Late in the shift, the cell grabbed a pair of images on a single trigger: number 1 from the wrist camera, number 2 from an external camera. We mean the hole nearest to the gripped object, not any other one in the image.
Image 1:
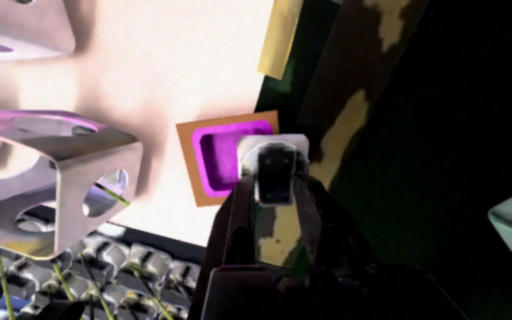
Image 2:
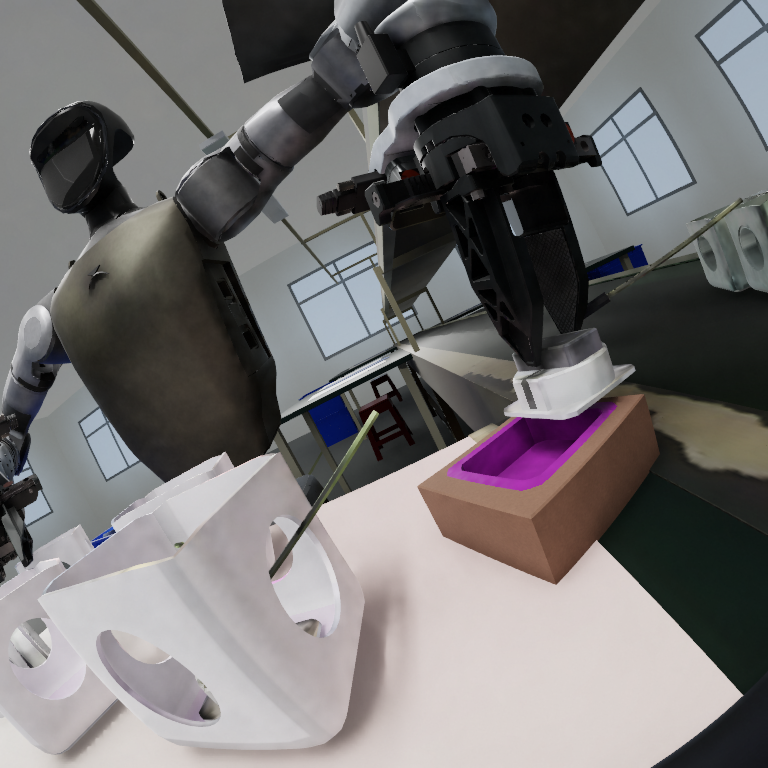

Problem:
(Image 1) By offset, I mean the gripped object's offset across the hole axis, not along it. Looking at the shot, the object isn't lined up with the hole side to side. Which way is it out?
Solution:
Right

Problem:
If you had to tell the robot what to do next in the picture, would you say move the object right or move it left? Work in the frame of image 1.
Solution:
I'd say move it left.

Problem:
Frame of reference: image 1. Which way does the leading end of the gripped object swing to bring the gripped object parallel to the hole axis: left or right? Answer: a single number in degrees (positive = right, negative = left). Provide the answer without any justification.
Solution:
3.3

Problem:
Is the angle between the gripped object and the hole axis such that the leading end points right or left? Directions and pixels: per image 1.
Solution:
Left

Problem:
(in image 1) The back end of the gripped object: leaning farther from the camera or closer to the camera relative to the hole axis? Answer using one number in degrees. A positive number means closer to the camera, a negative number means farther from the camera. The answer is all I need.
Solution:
-0.2

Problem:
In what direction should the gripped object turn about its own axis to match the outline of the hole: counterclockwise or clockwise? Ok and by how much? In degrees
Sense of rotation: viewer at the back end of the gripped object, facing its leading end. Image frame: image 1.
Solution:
Counterclockwise, 6.2°

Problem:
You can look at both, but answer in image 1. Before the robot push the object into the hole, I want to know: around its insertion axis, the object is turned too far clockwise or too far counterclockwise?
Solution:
Too far clockwise

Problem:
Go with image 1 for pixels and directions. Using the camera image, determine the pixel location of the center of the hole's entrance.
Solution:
(236,161)

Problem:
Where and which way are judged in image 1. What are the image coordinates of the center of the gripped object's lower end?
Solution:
(272,165)

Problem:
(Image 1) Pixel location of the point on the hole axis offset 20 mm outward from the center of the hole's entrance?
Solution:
(231,170)

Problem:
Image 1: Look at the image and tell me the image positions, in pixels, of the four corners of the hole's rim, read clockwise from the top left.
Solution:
(197,135), (265,126), (271,186), (210,192)

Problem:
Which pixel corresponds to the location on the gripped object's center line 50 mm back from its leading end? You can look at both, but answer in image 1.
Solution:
(282,200)

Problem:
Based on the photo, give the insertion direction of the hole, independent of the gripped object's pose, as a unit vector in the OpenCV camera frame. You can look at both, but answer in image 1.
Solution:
[0.05, -0.28, 0.96]

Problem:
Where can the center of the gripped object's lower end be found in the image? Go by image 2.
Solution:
(570,395)

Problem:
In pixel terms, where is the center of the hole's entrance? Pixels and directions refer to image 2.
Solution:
(530,440)

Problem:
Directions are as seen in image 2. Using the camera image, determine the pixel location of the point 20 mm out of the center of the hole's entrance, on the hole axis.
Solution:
(513,398)

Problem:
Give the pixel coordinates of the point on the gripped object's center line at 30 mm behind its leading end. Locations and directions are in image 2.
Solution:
(549,332)

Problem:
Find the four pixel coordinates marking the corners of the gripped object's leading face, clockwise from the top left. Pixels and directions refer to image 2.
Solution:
(499,418), (569,375), (641,369), (572,424)

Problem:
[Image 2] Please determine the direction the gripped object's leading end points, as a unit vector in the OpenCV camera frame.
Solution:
[0.40, 0.91, 0.10]

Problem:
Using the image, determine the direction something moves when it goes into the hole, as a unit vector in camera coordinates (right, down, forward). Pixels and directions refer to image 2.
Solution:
[0.45, 0.89, 0.10]

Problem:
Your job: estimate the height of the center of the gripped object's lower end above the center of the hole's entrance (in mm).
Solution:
6 mm

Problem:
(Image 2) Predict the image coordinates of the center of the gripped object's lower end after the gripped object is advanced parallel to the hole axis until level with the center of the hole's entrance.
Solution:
(575,407)

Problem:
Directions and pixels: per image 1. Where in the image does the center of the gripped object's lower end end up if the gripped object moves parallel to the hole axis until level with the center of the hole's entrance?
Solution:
(271,163)

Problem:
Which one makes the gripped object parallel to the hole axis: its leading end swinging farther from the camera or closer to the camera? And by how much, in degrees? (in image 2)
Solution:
Farther, 1.2°
